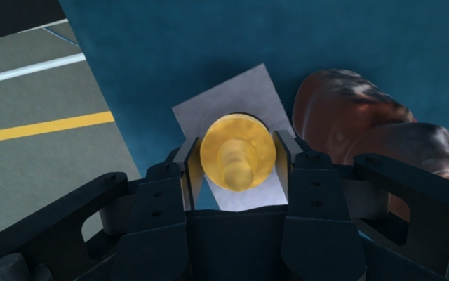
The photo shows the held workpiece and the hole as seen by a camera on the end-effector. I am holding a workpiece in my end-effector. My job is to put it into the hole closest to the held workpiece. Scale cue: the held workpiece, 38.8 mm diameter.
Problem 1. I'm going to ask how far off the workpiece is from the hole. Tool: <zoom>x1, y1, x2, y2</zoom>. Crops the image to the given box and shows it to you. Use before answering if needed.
<zoom>160, 60, 310, 210</zoom>
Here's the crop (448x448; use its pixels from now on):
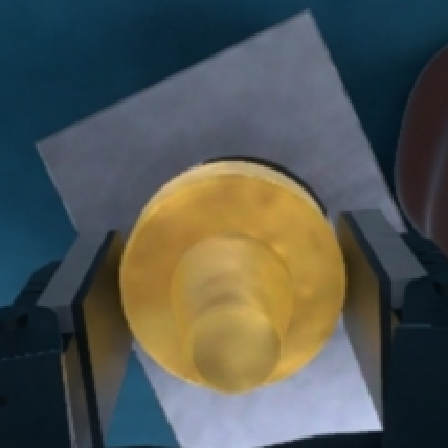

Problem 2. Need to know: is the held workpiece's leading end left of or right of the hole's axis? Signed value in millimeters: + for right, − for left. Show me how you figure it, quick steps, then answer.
Leading end at (231,261), hole at (237,255)
Gap along the axis ≈ 7.7 mm
Pushed straight in, it lands at (234,254)
Its miss has a component of 3.0 px left
Scale that way ≈ 4.99 px/mm
Offset = 3.0 / 4.99 = 0.6 mm
=> -0.6

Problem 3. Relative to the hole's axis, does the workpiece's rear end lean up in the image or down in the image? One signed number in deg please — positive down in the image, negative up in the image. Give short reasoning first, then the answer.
Leading end at (231,261)
30 mm back along its center line: (232,314)
If it were straight, that would be at (218,293)
The difference has a component of 21.6 px down in the image
At about 6.39 px/mm, that's 21.6 / 6.39 = 3.4 mm
Its rear end leans asin(3.4 / 30) = 7° that way, so its leading end points up in the image
=> 7

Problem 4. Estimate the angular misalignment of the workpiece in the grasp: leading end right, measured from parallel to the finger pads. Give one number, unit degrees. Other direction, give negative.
0

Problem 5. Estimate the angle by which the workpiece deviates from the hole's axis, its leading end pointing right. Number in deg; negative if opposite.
-4

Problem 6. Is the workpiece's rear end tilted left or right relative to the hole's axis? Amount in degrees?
right, 4 deg

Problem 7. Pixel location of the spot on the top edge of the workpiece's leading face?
(232,160)

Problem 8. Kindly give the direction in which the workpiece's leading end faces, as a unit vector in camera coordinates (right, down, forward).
[0.04, -0.25, 0.97]

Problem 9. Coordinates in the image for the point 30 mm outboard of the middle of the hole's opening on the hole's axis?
(225,284)

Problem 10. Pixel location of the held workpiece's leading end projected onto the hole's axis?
(234,261)
